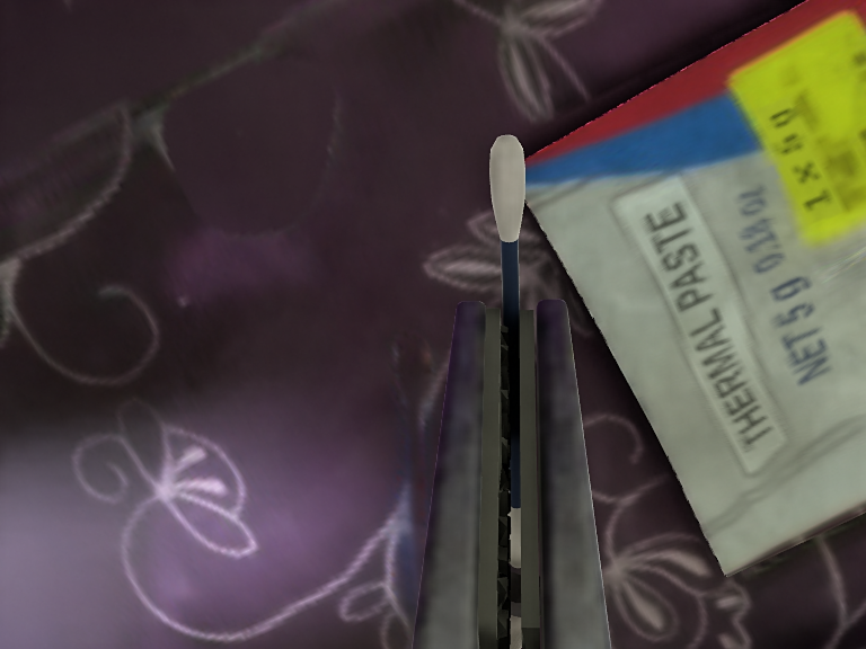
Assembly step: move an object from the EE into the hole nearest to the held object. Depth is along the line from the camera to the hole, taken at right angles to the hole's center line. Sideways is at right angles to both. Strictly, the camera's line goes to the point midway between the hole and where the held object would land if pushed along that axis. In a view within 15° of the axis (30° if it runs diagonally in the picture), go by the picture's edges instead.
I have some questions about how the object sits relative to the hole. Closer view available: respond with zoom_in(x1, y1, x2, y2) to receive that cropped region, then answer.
zoom_in(440, 419, 670, 649)
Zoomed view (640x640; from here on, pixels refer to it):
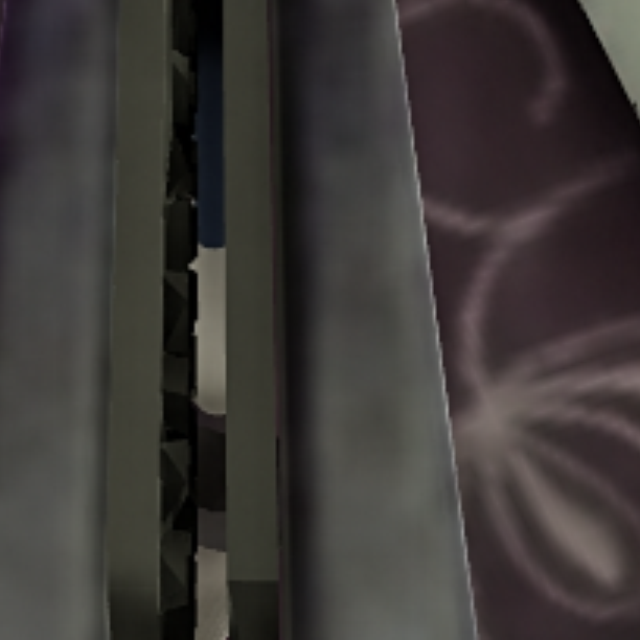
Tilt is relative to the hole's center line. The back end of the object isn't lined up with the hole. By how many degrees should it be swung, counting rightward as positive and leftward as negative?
+20°
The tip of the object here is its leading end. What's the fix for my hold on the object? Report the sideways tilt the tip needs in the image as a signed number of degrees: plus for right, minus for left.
-20°
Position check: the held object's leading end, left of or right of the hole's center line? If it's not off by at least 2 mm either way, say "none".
none
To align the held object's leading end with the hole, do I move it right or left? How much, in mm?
Right, 1 mm
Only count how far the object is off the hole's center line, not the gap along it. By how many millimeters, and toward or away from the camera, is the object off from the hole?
3 mm away from the camera.
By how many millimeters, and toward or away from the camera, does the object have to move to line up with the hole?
3 mm toward the camera.
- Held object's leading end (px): (218, 405)
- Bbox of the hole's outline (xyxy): [160, 426, 257, 512]
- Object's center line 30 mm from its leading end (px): (208, 43)
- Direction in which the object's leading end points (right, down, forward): [0.07, 0.80, 0.59]
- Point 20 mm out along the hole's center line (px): (335, 251)
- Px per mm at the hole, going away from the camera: 11.9
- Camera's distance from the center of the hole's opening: 18.1 cm
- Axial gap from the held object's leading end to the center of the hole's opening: 2 mm
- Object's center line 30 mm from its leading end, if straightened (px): (412, 65)
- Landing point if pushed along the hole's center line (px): (208, 422)
